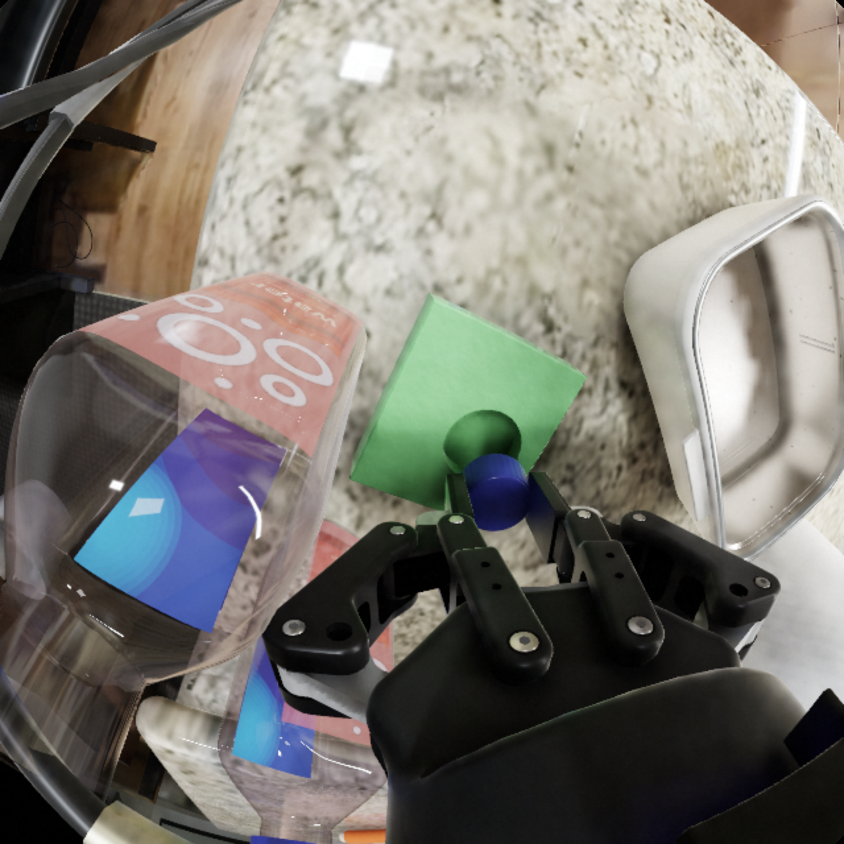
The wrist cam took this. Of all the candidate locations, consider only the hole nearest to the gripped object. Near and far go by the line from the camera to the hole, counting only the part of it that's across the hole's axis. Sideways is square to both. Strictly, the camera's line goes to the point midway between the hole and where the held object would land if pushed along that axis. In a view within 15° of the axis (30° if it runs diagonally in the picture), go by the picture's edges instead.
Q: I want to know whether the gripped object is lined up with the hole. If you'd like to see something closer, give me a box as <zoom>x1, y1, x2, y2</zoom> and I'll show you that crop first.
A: <zoom>340, 380, 580, 620</zoom>
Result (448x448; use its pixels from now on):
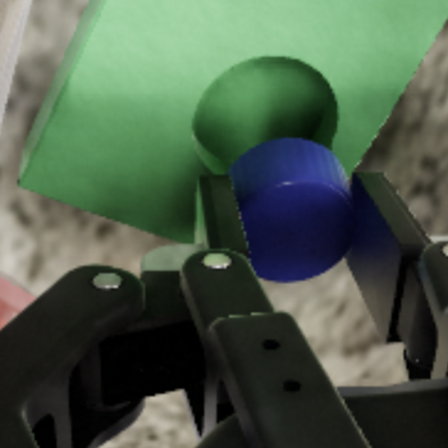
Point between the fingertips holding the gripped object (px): [290, 214]
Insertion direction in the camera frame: [-0.06, -0.42, 0.91]
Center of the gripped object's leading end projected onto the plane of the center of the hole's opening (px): [281, 185]

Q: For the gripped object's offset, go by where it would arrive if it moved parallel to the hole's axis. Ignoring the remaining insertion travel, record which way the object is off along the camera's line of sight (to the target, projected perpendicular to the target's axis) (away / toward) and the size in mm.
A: Away, 17.6 mm
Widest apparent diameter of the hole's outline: 150 px
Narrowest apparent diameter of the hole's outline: 128 px
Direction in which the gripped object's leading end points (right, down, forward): [0.01, -0.43, 0.90]
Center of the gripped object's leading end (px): [284, 193]

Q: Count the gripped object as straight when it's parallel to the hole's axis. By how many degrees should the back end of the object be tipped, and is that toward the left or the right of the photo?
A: 4.1°, toward the right.

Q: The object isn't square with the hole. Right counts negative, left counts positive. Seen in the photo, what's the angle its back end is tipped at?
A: 4.1°
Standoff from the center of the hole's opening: 3.4 mm
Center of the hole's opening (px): [266, 124]
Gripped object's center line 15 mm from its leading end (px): [293, 230]
